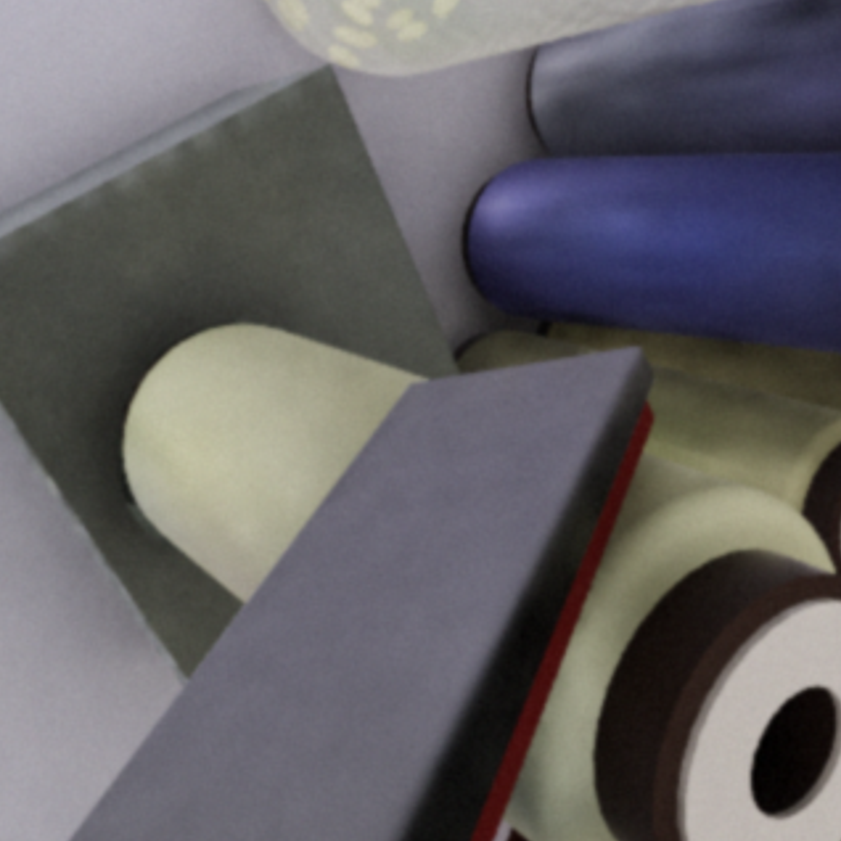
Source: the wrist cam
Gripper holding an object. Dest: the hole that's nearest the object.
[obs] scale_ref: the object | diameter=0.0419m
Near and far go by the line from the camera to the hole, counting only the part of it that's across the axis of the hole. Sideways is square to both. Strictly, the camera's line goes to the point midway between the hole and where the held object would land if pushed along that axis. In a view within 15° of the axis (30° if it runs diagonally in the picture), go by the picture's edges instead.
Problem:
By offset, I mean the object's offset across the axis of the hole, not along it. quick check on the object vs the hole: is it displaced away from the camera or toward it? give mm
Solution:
toward the camera, 5.8 mm
